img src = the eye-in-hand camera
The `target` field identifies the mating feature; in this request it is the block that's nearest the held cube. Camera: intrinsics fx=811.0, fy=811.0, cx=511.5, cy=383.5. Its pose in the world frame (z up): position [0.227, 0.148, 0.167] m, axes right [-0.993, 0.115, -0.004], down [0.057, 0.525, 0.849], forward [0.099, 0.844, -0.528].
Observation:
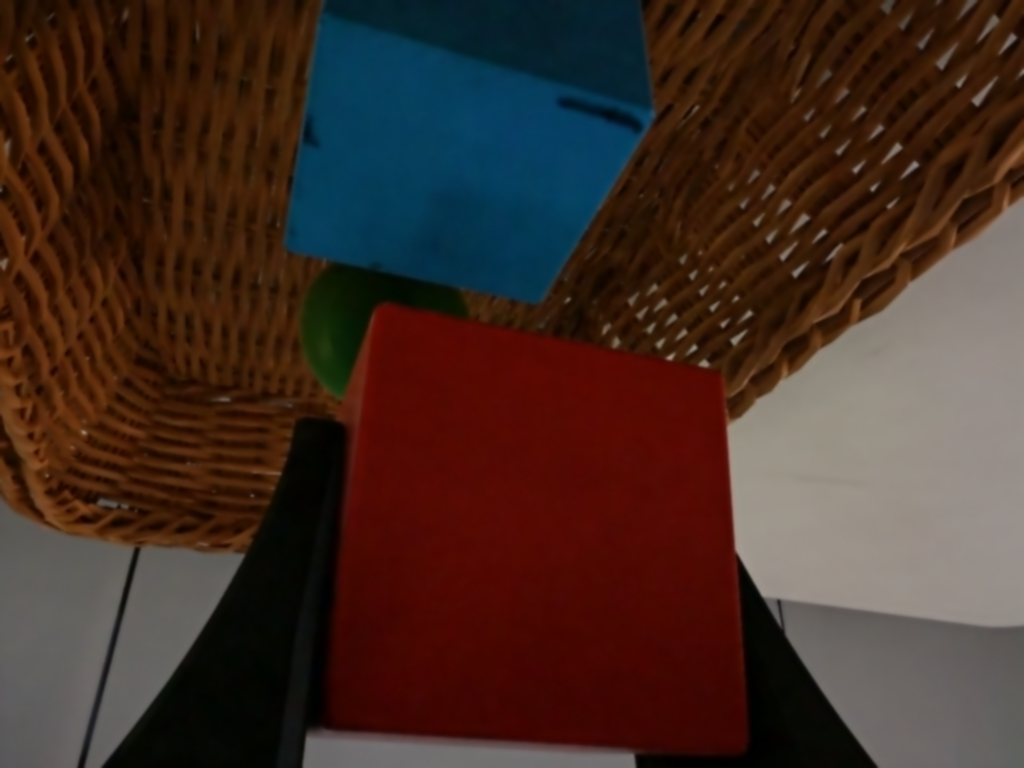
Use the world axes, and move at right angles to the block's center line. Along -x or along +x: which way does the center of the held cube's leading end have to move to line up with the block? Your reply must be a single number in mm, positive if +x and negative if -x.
7.4

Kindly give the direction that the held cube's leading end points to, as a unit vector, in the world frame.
[-0.06, -0.11, -0.99]

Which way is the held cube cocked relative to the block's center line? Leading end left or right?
Right

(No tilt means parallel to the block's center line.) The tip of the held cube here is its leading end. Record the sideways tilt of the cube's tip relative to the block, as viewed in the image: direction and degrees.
Right, 2°

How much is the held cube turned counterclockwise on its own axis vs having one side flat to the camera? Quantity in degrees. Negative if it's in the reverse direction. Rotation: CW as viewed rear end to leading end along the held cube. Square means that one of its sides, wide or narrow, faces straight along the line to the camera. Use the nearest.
-16

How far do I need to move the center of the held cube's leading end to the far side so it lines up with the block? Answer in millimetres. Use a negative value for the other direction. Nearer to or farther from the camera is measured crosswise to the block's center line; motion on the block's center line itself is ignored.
-12.5

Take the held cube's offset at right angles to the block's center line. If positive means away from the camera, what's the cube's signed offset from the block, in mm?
+12.5 mm

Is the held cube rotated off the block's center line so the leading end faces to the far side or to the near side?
Near side

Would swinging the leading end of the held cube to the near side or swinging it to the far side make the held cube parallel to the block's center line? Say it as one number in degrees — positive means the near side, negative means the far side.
-7

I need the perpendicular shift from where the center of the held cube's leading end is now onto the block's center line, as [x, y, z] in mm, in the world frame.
[7.4, -14.0, 0.0]

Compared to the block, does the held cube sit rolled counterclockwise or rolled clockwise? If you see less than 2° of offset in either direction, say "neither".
neither

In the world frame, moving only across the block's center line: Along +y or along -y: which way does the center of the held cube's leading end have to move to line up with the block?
-y

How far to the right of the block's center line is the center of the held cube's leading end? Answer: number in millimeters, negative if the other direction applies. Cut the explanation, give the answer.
9.7

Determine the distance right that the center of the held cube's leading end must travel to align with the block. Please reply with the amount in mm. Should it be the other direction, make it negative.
-9.7

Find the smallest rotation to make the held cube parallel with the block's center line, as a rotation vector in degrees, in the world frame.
[6, -3, 0]
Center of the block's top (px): x=451, y=191
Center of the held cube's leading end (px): x=505, y=403
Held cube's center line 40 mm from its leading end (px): x=489, y=671
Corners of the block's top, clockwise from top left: x=317, y=14, x=660, y=116, x=540, y=309, x=281, y=254
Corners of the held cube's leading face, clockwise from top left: x=377, y=295, x=727, y=367, x=587, y=472, x=329, y=432
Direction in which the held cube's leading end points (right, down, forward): [0.05, -0.90, 0.42]
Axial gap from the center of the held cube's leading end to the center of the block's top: 32.8 mm
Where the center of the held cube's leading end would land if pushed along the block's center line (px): x=506, y=245
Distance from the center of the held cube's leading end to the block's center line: 15.8 mm
